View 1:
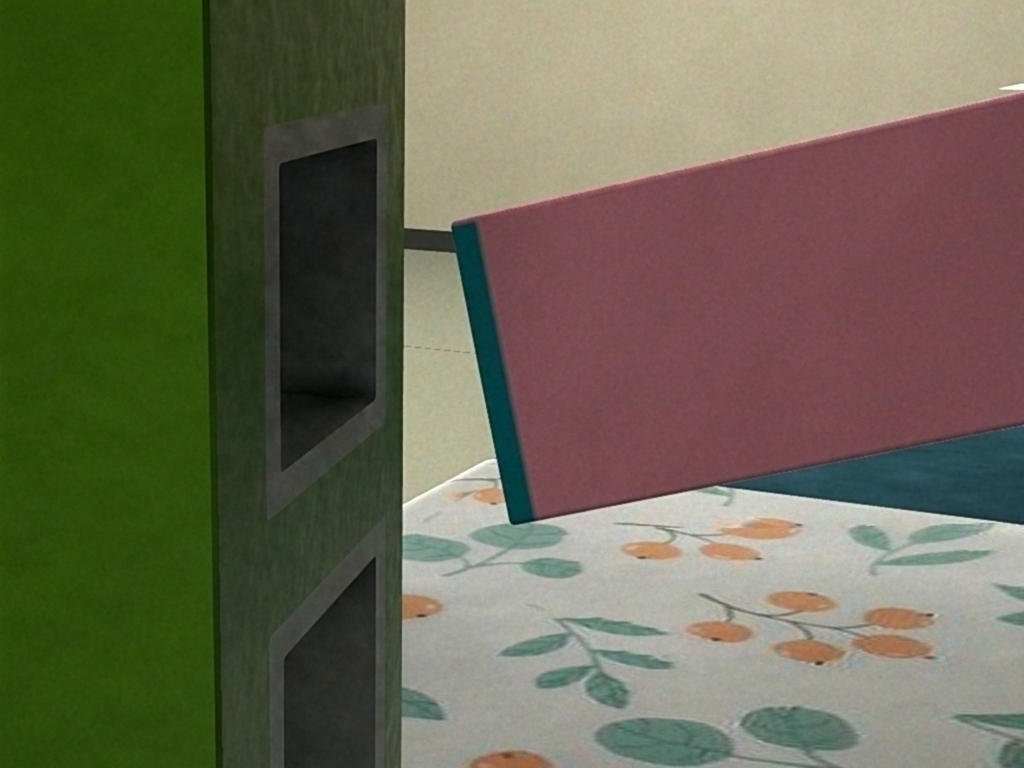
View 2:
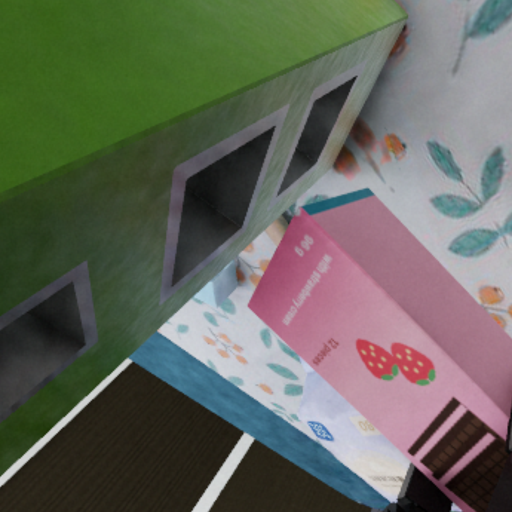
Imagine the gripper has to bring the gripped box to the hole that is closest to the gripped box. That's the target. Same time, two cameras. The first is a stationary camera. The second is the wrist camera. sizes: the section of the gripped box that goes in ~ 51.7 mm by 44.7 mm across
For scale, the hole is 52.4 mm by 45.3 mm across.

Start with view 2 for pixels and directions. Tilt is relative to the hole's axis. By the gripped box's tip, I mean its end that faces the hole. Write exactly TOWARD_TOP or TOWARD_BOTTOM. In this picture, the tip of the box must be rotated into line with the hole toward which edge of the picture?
TOWARD_BOTTOM

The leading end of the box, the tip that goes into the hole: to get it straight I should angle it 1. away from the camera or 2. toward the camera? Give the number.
2

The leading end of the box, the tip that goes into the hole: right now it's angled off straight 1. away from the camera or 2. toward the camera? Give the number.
1

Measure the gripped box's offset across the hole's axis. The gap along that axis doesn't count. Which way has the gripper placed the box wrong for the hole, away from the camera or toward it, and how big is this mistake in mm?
Away from the camera, 6.5 mm.

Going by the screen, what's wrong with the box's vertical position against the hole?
It's high
